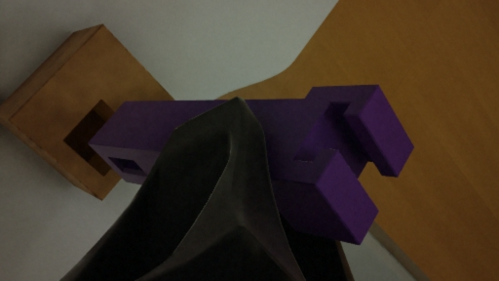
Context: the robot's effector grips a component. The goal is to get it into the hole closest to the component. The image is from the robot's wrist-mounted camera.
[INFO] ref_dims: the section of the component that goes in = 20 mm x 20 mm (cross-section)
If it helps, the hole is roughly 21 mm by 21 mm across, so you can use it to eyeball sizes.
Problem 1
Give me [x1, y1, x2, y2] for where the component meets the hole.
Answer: [30, 70, 190, 230]
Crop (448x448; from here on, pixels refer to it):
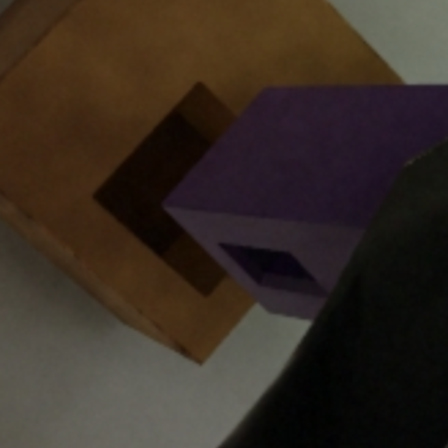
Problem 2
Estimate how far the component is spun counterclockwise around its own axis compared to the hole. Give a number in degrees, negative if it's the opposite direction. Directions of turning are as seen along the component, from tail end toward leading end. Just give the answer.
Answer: -2
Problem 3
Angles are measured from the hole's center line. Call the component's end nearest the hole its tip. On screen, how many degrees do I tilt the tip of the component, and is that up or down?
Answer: 4°, up
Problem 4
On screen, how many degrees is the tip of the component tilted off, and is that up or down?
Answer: 4°, down
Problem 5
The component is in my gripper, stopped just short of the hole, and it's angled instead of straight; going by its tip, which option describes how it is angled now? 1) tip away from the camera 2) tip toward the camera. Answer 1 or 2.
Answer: 2
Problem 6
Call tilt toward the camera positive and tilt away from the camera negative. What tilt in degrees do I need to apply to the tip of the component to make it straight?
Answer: -8°
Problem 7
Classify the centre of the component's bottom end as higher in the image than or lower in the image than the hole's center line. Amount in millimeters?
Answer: higher, 0.6 mm
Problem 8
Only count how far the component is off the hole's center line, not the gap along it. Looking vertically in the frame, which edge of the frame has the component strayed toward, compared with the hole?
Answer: The top edge
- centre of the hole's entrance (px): (202, 190)
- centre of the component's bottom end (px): (259, 199)
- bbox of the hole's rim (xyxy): [90, 79, 307, 298]
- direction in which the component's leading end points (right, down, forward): [-0.66, -0.04, 0.75]
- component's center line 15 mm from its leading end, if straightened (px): (304, 209)
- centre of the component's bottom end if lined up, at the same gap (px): (256, 203)
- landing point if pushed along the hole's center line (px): (205, 186)
